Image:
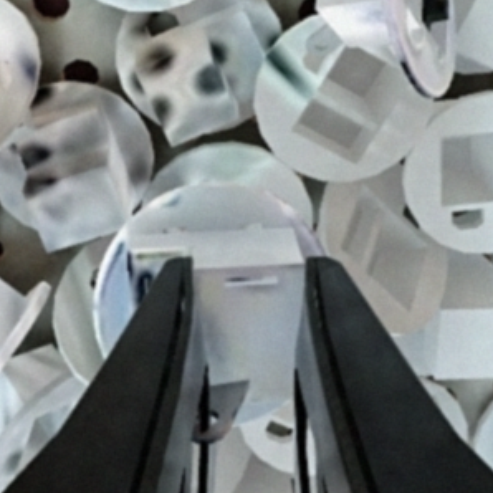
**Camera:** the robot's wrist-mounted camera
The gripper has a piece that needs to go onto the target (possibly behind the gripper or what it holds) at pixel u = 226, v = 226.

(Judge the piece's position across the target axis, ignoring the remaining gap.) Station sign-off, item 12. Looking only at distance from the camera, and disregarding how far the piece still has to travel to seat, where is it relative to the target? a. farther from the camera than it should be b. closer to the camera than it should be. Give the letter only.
b
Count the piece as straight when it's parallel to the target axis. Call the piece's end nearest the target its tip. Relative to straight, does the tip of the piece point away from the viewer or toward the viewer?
away
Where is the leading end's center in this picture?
[215, 298]
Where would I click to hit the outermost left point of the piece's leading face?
[97, 311]
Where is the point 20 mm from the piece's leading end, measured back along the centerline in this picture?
[222, 368]
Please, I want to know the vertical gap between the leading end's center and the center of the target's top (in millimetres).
34.9 mm
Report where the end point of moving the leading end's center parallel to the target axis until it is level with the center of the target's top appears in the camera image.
[206, 177]
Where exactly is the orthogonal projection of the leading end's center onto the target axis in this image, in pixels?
[241, 359]
